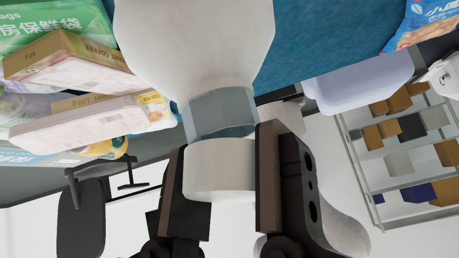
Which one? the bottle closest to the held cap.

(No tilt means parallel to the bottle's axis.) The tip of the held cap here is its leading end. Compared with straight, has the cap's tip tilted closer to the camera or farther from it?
Farther from the camera.
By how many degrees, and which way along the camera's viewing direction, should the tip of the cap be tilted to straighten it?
9° toward the camera
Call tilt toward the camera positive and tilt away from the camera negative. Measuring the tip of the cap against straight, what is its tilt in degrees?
-9°
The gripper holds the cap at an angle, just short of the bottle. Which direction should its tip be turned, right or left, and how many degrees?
Left, 14 degrees
